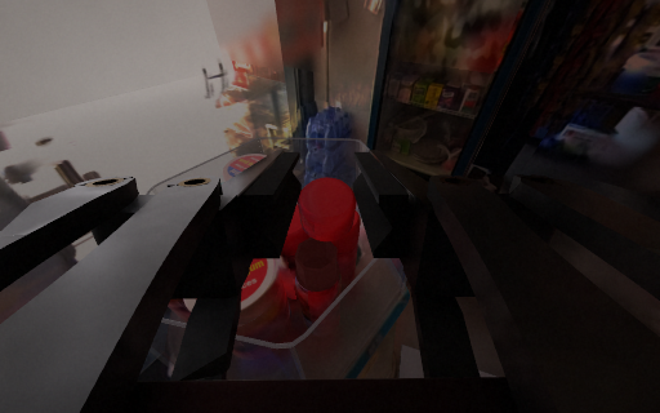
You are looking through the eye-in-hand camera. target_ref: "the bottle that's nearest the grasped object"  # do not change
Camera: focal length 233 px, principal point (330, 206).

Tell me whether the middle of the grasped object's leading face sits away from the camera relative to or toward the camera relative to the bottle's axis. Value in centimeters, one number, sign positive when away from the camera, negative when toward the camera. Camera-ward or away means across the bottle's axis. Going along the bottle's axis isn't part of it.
+1.25

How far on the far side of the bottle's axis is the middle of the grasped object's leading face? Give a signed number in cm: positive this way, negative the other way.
+1.25
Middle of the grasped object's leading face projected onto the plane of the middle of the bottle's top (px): (327, 234)
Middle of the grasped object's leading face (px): (327, 218)
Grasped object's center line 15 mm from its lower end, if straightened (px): (326, 198)
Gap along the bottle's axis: 1.33 cm
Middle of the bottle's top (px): (316, 252)

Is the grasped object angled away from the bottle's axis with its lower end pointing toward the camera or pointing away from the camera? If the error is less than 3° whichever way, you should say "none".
Away

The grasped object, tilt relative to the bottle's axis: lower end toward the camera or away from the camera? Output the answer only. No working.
Away
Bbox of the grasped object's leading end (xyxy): [300, 198, 353, 241]
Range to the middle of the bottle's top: 13.0 cm
